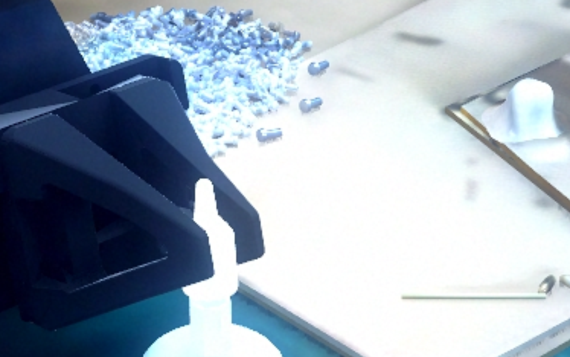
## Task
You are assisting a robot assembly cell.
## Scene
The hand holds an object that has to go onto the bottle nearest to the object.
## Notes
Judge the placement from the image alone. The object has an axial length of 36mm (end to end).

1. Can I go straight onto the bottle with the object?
Not yet. Swing the object's top 2° to the near side, pivoting on its leading end. Then guide it straight on.
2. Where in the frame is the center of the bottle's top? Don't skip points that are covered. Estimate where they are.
[210, 298]
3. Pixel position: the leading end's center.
[210, 286]
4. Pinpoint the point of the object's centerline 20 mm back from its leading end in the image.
[208, 228]
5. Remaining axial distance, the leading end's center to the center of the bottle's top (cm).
0.45 cm
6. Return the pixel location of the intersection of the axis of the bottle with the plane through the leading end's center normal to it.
[210, 286]
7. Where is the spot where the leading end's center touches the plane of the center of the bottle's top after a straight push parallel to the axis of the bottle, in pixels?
[210, 298]
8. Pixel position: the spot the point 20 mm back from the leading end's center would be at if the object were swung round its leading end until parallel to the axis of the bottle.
[208, 230]
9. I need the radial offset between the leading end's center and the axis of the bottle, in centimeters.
0.00 cm
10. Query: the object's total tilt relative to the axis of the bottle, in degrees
2°
